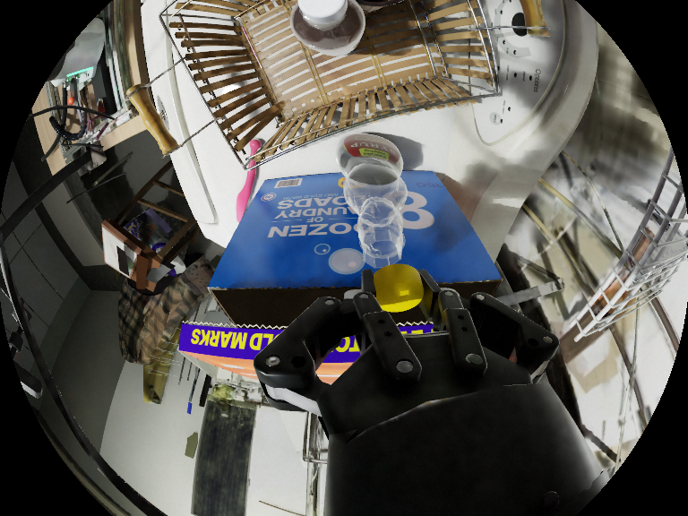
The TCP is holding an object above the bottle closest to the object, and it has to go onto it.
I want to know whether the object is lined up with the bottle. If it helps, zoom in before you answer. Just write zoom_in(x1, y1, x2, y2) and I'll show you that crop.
zoom_in(350, 210, 450, 310)
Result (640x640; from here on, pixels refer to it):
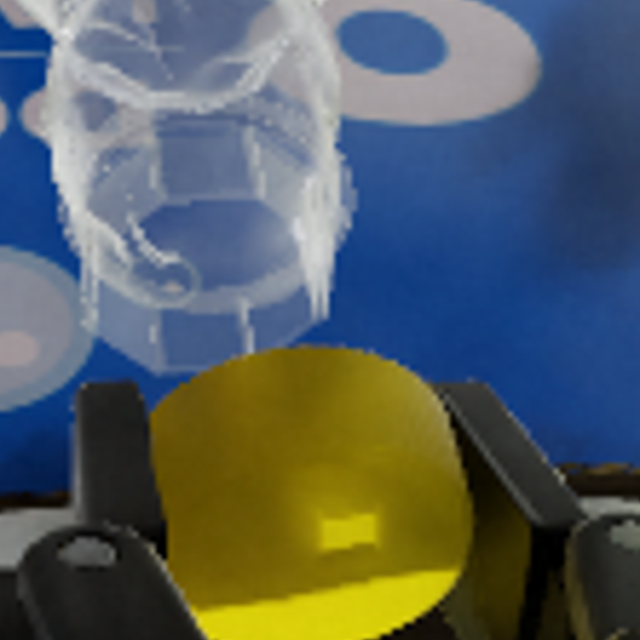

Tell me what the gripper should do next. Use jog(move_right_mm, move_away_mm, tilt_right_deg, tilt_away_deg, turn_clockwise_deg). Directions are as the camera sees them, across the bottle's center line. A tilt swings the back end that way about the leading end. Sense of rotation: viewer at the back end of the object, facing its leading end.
jog(-6.3, -8.1, -1, 1, 0)

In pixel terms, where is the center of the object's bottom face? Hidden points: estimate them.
(291, 455)

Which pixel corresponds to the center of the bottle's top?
(208, 287)

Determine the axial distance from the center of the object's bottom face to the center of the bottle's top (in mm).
19.9 mm

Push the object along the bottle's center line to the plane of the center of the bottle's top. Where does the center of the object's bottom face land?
(270, 327)

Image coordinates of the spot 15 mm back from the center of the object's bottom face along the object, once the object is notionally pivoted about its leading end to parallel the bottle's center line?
(309, 566)
